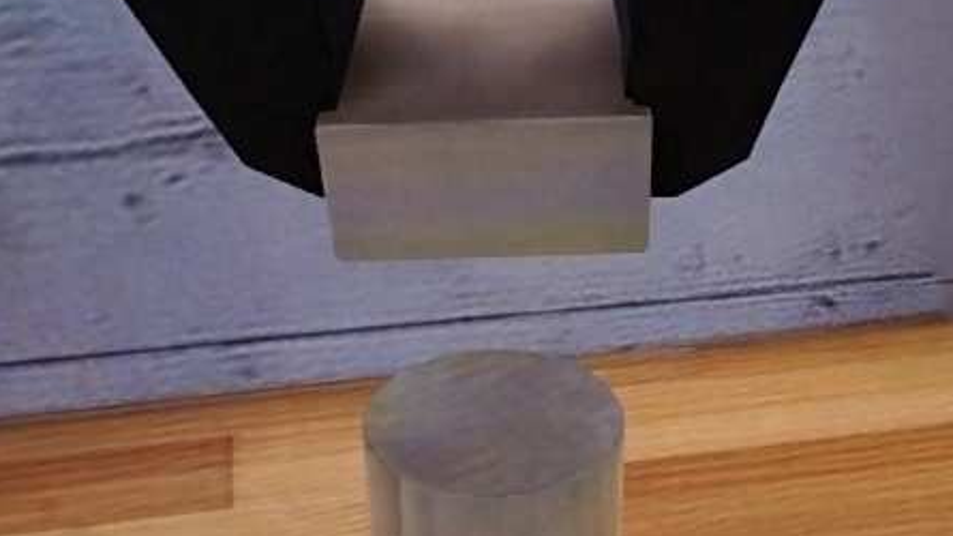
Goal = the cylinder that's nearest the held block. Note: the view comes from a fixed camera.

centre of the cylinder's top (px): (493, 414)
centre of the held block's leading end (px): (495, 174)
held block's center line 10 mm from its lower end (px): (489, 86)
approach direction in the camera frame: [0.00, 0.85, 0.52]
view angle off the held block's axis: 58°
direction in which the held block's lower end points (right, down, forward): [0.03, 0.77, 0.64]
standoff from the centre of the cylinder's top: 27.9 mm
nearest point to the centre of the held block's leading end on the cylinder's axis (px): (488, 182)
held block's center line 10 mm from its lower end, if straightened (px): (493, 79)
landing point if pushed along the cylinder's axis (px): (499, 404)

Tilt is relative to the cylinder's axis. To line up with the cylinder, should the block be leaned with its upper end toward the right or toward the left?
Its upper end should be leaned toward the right.

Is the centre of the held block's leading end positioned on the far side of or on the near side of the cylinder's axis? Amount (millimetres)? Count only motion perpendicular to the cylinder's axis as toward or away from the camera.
1.9 mm to the far side

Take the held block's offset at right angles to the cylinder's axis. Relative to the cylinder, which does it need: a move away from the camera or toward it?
toward

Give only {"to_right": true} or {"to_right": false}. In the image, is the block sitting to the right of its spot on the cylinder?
{"to_right": true}

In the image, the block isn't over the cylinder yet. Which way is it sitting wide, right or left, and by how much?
Right, 0.7 mm

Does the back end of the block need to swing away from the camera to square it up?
Yes
